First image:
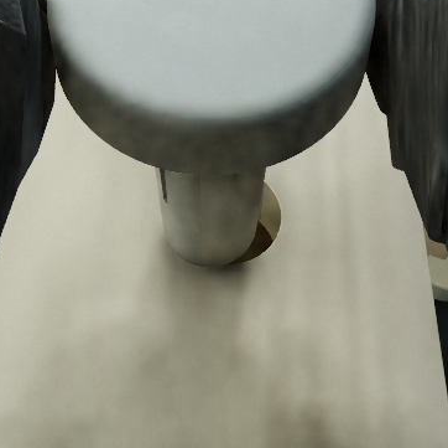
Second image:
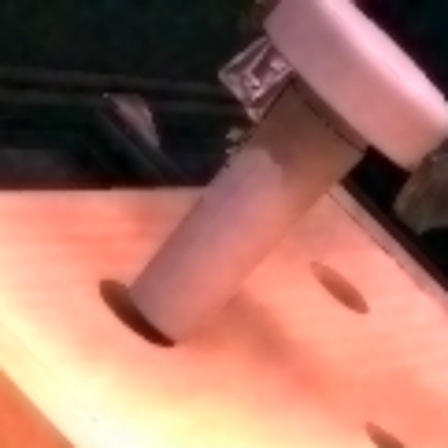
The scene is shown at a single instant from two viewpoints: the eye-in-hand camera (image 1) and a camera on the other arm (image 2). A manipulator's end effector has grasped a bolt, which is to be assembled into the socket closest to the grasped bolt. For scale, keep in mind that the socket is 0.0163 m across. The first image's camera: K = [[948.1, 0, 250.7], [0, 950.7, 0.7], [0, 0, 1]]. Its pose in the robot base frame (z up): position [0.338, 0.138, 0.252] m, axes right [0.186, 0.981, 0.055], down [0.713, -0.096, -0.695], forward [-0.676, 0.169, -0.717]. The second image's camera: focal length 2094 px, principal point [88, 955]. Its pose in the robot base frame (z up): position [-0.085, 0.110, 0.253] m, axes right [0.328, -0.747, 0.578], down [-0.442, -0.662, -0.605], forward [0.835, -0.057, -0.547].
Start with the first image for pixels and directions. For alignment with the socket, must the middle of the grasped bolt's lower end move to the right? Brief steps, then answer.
Leading end at [209, 223], socket at [226, 214]
Gap along the axis ≈ 1.1 mm
Pushed straight in, it lands at [209, 227]
Its miss has a component of 16.1 px to the left
Scale that way ≈ 6.73 px/mm
Offset = 16.1 / 6.73 = 2.4 mm
Answer: Yes

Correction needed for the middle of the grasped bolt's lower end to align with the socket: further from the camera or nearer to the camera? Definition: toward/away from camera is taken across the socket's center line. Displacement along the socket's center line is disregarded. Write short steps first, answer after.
The first image: leading end at [209, 223], socket at [226, 214]
The second image: leading end at [157, 317], socket at [137, 313]
Let g be the gap along the axis, d the offset away from the first image's camera, and s the offset to the right in the first image
s ≈ -2.4 mm
In the first image it looks -1.5 mm out along the axis: 0.52 g + 0.85 d + 0.01 s = -1.5
In the second image it looks 1.5 mm out along the axis: 0.94 g - 0.31 d + 0.11 s = 1.5
Solving: g = 1.1 mm, d = -2.4 mm
Answer: Further

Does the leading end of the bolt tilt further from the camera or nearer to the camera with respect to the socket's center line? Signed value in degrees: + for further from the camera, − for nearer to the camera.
5

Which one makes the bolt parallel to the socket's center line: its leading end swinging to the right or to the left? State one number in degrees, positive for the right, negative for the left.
-1
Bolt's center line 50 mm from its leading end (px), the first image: [212, 14]
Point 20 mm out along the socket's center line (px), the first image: [232, 134]
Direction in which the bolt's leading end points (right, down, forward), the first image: [-0.04, 0.62, 0.78]
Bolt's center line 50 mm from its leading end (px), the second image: [358, 77]
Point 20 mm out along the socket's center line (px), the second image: [209, 219]
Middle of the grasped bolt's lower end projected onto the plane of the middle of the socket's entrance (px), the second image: [153, 322]

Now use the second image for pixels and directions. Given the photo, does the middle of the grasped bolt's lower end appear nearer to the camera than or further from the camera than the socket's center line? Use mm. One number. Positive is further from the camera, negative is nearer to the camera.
1.5

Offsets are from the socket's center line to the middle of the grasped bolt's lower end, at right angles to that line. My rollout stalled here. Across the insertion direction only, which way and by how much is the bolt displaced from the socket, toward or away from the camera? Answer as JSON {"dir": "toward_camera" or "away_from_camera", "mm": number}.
{"dir": "away_from_camera", "mm": 1.5}

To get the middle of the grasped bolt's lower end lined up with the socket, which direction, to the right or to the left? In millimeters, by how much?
Left, 3.0 mm
